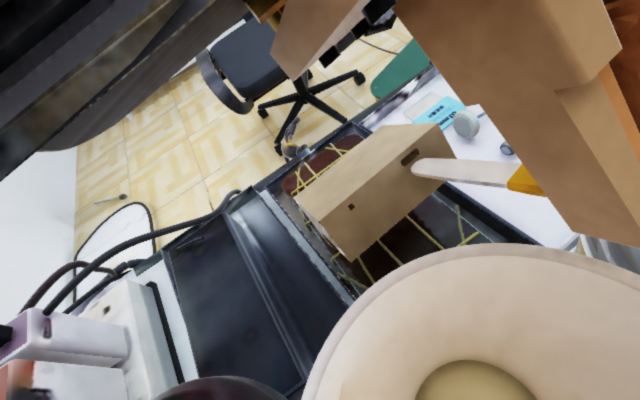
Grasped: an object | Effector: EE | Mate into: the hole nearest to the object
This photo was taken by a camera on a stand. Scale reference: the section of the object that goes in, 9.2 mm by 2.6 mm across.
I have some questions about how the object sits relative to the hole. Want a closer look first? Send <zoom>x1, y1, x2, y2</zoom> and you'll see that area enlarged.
<zoom>390, 120, 490, 220</zoom>
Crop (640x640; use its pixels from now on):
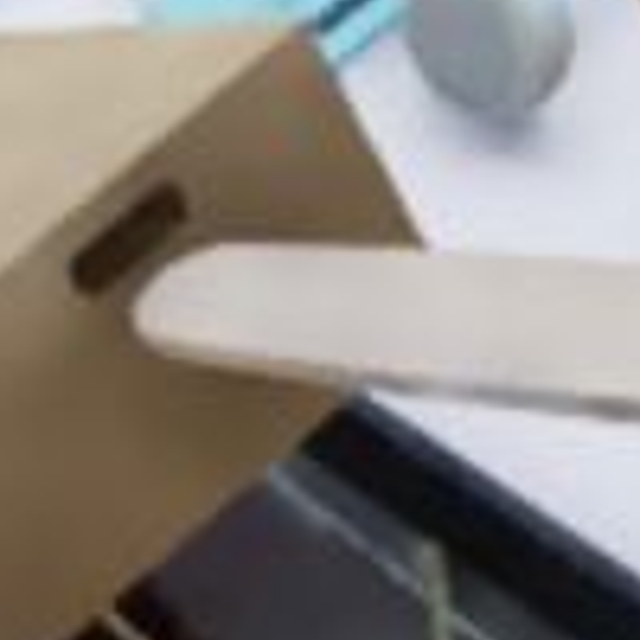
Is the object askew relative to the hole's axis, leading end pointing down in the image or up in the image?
Down
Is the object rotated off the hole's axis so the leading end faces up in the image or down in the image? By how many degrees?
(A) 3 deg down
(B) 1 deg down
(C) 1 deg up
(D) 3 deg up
A
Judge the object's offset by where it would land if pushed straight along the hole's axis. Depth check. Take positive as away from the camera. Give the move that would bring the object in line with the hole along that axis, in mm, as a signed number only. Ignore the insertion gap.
+0.8
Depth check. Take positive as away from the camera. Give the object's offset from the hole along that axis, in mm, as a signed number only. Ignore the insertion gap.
-0.8
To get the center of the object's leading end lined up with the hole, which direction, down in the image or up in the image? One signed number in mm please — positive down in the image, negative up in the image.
-3.5
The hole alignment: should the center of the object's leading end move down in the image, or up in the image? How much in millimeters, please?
3.5 mm up
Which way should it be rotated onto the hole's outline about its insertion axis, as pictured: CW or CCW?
CW
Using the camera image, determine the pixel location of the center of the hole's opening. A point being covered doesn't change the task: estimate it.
(129, 240)
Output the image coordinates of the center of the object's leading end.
(156, 297)
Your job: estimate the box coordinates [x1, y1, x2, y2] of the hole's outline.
[69, 181, 187, 296]
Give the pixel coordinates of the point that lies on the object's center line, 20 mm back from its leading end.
(350, 314)
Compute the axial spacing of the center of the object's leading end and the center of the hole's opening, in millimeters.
5.7
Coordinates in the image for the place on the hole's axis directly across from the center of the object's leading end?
(176, 246)
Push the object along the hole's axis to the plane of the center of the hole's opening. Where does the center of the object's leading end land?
(109, 289)
